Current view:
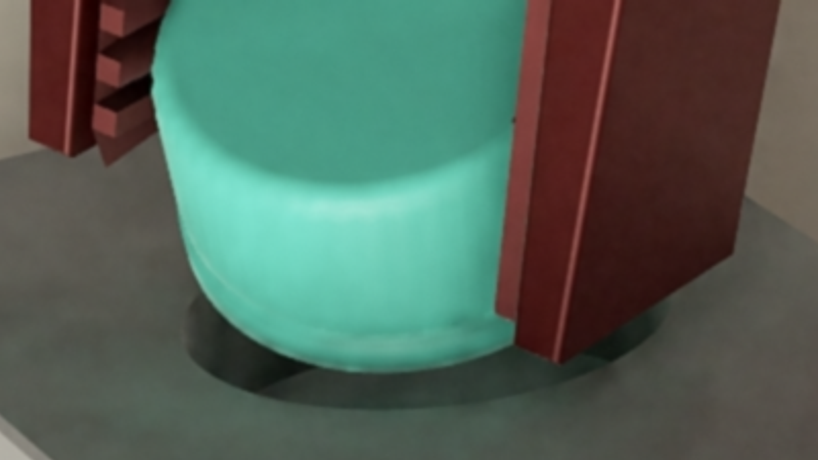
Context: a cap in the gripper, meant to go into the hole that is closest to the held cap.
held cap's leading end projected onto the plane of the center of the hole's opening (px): (423, 312)
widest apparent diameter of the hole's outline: 492 px
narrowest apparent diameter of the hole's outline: 189 px
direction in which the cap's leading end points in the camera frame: [0.16, 0.63, 0.76]
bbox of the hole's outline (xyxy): [181, 216, 673, 409]
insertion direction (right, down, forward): [0.08, 0.90, 0.42]
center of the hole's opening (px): (426, 310)
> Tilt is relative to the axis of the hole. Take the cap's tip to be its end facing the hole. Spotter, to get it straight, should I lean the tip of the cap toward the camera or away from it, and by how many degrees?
Toward the camera, 25.4°
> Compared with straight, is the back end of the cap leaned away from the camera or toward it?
Toward the camera
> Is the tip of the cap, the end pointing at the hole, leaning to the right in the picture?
Yes
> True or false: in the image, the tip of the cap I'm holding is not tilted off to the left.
True
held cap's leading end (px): (413, 195)
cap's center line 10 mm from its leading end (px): (390, 100)
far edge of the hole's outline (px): (418, 218)
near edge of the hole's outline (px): (435, 407)
